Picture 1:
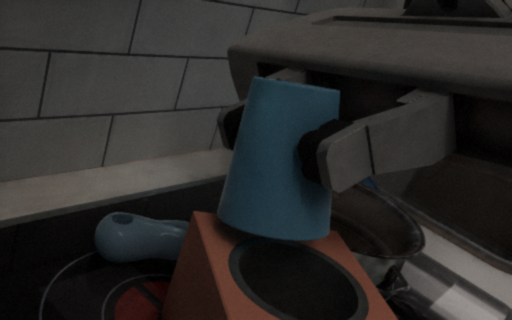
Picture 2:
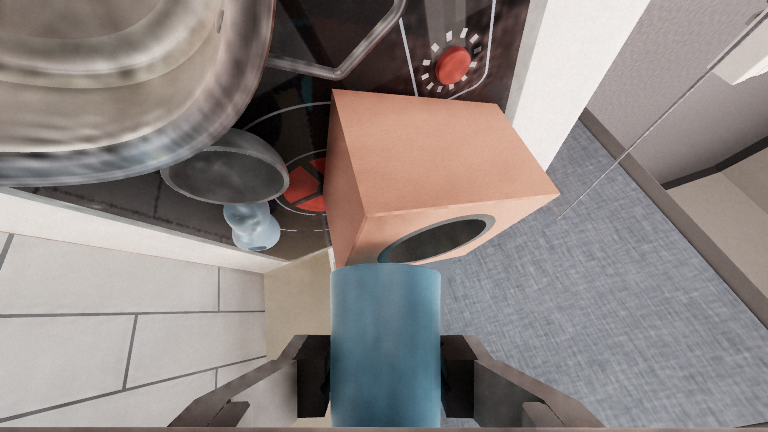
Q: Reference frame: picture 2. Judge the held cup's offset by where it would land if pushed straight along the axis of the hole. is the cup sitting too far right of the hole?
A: no

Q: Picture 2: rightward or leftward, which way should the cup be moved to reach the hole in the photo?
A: rightward

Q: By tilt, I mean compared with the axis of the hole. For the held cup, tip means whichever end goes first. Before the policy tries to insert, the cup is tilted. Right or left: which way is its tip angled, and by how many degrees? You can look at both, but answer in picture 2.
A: Right, 15 degrees

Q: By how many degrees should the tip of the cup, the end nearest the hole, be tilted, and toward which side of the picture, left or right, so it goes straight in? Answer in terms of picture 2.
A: 15° to the left

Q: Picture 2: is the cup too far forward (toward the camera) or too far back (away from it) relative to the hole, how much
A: too far forward, 6 mm
